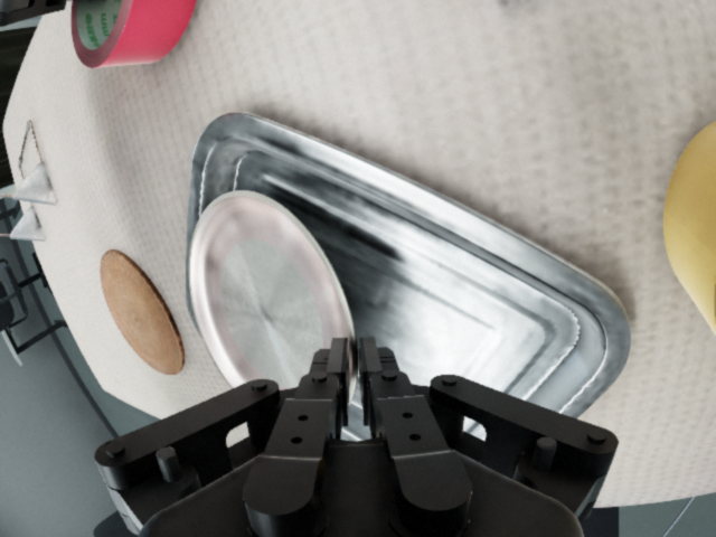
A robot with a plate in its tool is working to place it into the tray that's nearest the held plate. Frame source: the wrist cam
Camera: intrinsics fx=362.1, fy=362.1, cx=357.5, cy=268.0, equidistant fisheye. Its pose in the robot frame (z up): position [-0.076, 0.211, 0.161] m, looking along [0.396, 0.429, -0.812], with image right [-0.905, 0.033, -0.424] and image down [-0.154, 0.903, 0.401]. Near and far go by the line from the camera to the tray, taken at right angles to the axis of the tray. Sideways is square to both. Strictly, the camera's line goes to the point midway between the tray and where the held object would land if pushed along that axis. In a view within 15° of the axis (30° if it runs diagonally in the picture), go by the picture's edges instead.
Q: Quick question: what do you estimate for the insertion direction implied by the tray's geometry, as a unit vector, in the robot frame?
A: [0.00, 0.00, -1.00]
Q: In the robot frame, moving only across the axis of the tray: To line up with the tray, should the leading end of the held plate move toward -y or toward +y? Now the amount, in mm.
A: +y, 11 mm
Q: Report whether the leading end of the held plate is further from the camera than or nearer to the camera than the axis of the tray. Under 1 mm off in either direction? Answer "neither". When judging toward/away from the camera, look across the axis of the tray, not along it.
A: further
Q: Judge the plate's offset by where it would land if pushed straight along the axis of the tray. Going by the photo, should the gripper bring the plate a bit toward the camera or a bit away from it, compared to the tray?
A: A bit toward the camera, 22 mm.
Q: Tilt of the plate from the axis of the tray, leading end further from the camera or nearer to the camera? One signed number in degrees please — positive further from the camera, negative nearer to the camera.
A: 0
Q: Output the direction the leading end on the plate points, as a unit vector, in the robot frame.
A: [-0.18, 0.15, -0.97]
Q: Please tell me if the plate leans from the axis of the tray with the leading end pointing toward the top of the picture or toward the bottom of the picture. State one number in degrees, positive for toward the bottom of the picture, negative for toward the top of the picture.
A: 14
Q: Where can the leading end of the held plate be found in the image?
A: (265, 316)
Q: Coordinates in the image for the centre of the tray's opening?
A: (349, 339)
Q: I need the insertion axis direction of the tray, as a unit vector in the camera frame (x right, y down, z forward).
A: [0.42, -0.40, 0.81]
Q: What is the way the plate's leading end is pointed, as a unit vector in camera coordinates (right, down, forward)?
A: [0.58, -0.23, 0.78]
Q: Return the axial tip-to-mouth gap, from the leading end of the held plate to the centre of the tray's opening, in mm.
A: 14 mm
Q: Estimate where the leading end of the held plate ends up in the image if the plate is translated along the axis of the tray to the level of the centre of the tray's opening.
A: (279, 305)
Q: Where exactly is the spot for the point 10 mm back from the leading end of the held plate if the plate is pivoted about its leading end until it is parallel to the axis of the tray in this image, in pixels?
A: (254, 325)
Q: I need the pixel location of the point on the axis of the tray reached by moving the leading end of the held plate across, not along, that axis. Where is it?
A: (338, 353)
